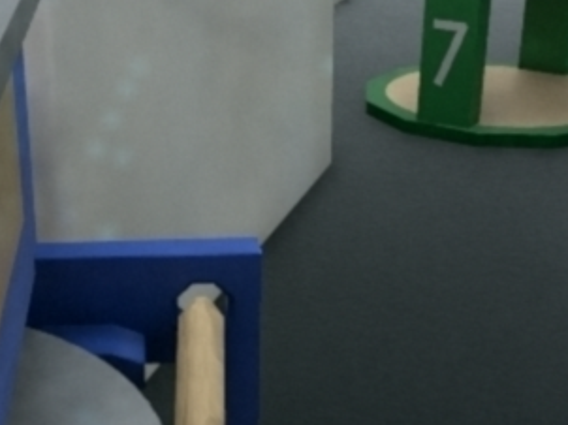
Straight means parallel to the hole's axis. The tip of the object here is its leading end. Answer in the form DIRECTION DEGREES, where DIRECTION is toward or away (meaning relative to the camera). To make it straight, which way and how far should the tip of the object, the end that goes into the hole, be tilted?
away 14

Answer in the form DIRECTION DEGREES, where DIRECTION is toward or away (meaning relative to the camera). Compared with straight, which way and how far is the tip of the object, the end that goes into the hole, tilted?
toward 14

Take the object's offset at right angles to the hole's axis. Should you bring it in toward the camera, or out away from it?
Out away from it

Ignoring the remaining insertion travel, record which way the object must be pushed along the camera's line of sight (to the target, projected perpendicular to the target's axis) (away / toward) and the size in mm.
Away, 2.8 mm

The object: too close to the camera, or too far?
Too close

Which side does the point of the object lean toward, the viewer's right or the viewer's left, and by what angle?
The viewer's right, 5°

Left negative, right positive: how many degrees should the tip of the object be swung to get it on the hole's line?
-5°

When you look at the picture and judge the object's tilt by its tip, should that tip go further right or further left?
The tip should go further left.
